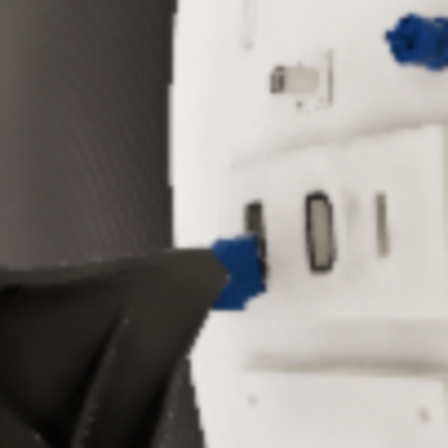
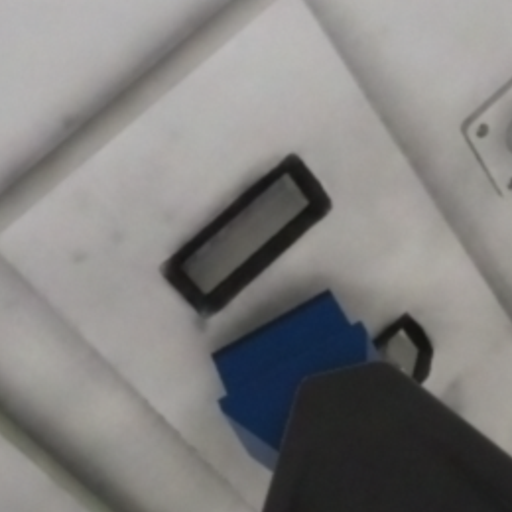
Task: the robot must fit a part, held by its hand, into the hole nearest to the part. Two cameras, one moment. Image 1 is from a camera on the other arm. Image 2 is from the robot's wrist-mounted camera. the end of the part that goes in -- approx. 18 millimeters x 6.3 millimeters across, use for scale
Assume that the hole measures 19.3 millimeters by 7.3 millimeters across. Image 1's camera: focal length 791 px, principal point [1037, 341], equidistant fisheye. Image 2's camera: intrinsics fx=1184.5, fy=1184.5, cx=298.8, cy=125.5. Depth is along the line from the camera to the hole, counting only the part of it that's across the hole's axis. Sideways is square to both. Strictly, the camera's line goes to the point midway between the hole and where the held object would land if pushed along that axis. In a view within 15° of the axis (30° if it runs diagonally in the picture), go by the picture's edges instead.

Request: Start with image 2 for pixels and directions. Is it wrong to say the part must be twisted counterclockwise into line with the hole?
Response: No
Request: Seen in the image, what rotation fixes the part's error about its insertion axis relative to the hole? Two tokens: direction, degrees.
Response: anticlockwise 8
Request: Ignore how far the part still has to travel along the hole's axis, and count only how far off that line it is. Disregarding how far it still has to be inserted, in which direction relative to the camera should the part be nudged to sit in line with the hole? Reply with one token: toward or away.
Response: toward
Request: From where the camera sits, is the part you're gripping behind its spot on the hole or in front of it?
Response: Behind
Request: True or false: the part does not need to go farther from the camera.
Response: True
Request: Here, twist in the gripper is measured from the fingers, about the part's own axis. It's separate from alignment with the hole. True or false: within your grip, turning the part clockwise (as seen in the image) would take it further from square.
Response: True
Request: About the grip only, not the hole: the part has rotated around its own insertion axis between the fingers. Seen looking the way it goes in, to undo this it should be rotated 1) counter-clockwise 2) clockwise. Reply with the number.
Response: 1
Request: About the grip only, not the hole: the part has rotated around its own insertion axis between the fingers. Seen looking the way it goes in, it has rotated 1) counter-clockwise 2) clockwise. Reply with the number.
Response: 2
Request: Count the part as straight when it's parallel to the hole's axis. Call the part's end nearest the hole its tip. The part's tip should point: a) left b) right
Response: a
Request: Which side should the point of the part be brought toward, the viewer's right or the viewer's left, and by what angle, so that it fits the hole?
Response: The viewer's left, 10°
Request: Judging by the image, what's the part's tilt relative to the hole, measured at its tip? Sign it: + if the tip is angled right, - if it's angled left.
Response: 10°
